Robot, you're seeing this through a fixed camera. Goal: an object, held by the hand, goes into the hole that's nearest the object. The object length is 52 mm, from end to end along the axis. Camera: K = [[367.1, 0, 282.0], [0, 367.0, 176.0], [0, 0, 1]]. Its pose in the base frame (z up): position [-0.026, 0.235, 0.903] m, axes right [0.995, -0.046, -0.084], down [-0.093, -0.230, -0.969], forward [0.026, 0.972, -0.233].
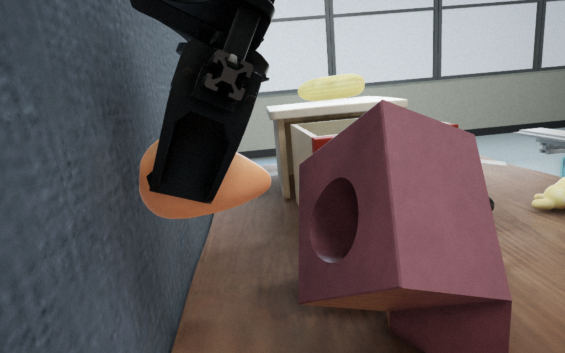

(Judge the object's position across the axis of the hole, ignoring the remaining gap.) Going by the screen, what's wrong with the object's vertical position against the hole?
It's high
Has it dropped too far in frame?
No
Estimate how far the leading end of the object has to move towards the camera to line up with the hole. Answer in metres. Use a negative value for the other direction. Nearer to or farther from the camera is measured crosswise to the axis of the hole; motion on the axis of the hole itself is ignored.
0.016
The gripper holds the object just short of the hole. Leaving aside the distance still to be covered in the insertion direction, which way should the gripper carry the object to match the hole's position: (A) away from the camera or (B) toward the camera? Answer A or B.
B
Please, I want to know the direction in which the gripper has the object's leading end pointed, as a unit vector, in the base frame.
[0.94, 0.27, -0.19]
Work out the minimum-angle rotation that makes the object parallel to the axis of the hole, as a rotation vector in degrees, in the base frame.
[-2, 11, 3]
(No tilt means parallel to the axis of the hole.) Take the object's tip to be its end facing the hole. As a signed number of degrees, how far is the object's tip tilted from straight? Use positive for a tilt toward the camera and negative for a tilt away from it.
+4.7°
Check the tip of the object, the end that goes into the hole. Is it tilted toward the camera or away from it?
Toward the camera
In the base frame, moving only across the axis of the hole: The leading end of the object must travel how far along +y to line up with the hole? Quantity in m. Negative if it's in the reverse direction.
-0.018
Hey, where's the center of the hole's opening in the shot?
(332, 220)
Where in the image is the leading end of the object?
(270, 181)
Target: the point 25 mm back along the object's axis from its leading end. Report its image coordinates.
(212, 179)
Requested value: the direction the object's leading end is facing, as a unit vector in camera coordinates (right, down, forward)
[0.94, 0.04, 0.33]
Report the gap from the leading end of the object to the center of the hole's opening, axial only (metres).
0.024
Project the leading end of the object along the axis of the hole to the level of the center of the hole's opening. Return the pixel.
(318, 192)
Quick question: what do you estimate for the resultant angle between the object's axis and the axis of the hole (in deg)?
11.2
